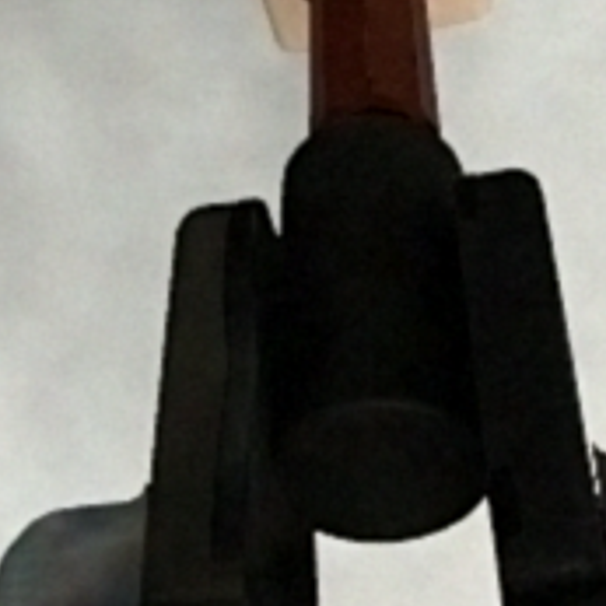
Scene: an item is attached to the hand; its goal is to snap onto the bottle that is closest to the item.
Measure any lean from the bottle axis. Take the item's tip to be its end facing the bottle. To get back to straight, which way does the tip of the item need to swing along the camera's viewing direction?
Toward the camera

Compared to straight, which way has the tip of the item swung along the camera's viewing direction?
Away from the camera

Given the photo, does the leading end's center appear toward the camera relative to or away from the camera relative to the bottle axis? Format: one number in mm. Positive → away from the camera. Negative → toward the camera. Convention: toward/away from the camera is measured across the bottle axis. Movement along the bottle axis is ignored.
-0.6

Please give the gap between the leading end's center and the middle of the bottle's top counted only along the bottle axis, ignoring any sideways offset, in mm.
6.4 mm

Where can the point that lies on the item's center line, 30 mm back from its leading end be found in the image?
x=380, y=432

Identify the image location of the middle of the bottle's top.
x=375, y=144

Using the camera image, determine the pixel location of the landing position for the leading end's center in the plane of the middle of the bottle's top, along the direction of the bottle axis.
x=371, y=140

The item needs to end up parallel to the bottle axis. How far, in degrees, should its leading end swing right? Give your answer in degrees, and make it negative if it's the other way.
-1

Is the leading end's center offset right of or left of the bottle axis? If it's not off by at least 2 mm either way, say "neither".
neither

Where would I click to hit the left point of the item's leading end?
x=281, y=190
